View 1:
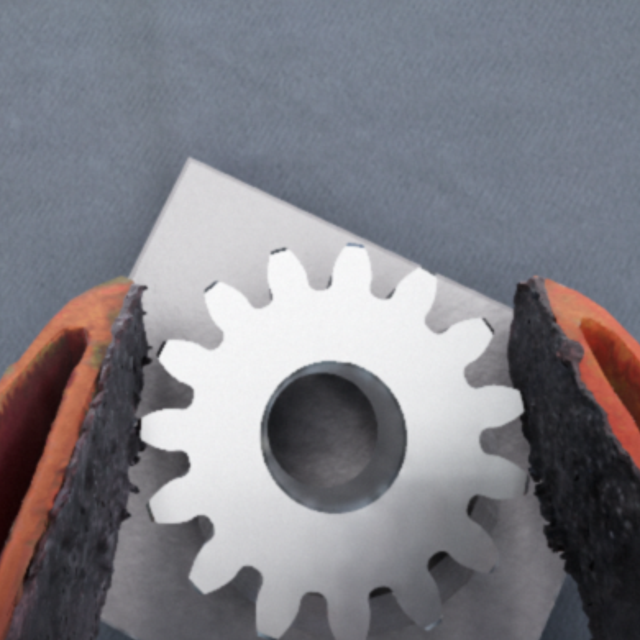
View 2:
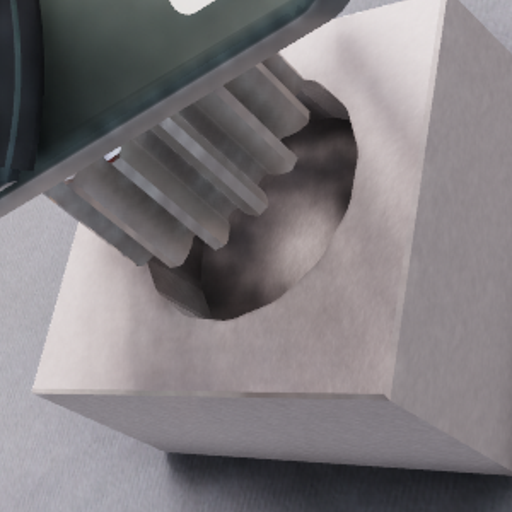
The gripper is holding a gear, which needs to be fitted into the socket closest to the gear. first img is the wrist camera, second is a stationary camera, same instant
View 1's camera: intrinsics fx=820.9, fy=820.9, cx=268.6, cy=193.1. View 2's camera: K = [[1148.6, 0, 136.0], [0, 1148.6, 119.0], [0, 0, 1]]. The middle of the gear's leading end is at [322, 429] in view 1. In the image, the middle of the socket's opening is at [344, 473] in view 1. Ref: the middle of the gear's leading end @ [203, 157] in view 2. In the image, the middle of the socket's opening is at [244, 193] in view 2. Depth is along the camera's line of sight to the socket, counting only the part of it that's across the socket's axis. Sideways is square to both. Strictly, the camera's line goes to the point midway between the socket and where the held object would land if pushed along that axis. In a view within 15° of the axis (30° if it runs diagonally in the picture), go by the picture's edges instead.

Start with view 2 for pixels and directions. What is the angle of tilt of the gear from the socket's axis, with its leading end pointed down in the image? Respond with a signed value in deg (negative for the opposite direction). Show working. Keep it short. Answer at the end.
Leading end at [203, 157]
10 mm back along its center line: [166, 124]
If it were straight, that would be at [163, 130]
The difference has a component of 6.5 px up in the image
At about 6.18 px/mm, that's 6.5 / 6.18 = 1.1 mm
Its back end leans asin(1.1 / 10) = 6° that way, so its leading end points down in the image
=> 6

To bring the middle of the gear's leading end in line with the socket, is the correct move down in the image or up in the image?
Down

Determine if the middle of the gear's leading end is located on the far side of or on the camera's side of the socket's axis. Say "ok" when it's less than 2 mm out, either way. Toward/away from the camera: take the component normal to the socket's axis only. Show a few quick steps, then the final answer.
Leading end at [203, 157], socket at [244, 193]
Gap along the axis ≈ 5.4 mm
Pushed straight in, it lands at [223, 171]
Its miss has a component of 29.2 px away from the camera
Scale that way ≈ 3.96 px/mm
Offset = 29.2 / 3.96 = 7.4 mm
=> Far side

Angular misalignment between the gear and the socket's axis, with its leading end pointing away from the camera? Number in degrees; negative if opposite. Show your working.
If it were straight, the gear would be seen about 51° from end-on
It's seen about 54° from end-on
Its back end leans 54 - 51 = 3° away from the camera, so its leading end points towards the camera
=> -3
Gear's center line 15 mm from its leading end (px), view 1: [328, 432]
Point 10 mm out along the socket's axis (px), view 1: [345, 488]
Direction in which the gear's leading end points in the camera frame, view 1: [0.01, 0.25, 0.97]
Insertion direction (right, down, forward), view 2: [0.68, 0.46, 0.58]
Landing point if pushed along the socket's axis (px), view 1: [322, 424]

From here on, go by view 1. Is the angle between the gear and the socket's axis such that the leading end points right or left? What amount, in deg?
3° left

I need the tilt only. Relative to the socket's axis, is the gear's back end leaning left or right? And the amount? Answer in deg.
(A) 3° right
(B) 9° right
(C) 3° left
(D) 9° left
A
